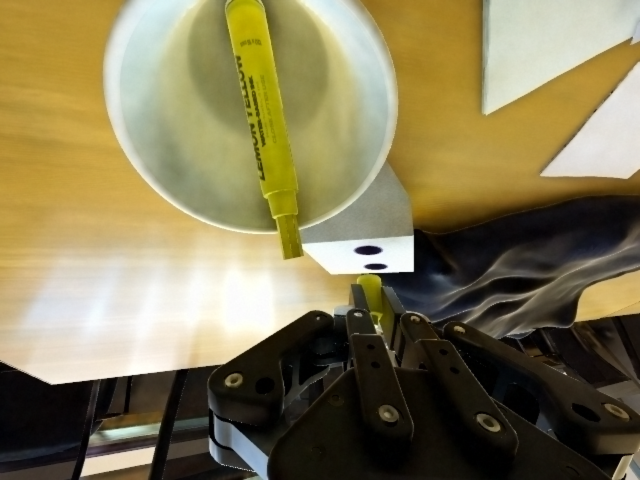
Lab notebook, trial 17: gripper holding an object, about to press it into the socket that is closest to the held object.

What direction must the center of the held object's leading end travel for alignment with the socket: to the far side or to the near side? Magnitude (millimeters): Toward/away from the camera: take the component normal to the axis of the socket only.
2 mm to the far side
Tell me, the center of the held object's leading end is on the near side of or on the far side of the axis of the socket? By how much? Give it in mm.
2 mm to the near side
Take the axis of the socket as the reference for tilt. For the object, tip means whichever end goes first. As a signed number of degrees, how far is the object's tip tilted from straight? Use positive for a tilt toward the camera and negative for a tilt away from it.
-14°
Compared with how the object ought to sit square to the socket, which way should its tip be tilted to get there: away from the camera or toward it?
Toward it
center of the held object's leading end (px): [369, 279]
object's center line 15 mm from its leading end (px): [369, 300]
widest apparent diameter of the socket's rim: 26 px
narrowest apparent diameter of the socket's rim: 9 px
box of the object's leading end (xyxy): [357, 274, 380, 284]
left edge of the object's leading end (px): [357, 279]
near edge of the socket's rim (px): [368, 246]
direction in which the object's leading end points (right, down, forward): [0.08, -0.80, 0.59]
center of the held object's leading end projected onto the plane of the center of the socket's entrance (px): [368, 249]
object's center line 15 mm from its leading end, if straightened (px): [369, 301]
